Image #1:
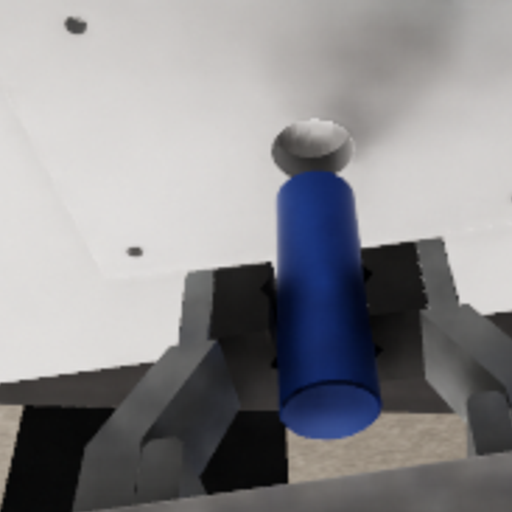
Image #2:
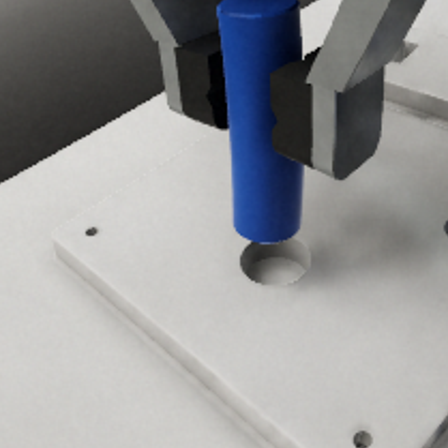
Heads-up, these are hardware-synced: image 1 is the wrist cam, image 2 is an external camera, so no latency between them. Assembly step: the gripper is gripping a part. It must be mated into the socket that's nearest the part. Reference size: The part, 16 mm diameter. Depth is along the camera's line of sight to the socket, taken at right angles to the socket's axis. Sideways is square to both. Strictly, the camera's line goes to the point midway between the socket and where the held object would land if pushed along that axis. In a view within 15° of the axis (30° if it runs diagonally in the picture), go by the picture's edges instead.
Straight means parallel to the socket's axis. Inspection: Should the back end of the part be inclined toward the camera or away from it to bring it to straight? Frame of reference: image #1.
The back end should be inclined 4° away from the camera.

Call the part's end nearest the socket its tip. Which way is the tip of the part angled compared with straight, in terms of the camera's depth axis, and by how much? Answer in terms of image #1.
Away from the camera, 4°

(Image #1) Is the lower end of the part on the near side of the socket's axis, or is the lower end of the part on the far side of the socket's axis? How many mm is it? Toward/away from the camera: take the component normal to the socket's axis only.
far side, 2.1 mm

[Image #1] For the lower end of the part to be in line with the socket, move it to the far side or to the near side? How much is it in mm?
near side, 2.1 mm
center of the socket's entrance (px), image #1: (313, 151)
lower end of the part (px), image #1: (315, 199)
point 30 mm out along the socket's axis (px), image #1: (322, 262)
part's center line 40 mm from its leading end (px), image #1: (327, 364)
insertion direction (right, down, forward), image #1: [-0.11, -0.70, 0.71]
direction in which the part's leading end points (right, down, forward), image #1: [-0.10, -0.65, 0.75]
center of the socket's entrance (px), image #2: (275, 258)
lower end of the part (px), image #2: (267, 222)
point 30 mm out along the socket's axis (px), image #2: (272, 149)
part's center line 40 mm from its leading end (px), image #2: (262, 48)
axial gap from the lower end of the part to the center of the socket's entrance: 12.0 mm
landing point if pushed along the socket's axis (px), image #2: (267, 262)
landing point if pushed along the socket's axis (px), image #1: (311, 159)

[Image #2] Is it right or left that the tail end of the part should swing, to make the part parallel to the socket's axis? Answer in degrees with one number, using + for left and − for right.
3

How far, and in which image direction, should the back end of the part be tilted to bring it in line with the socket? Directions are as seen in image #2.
3° to the left
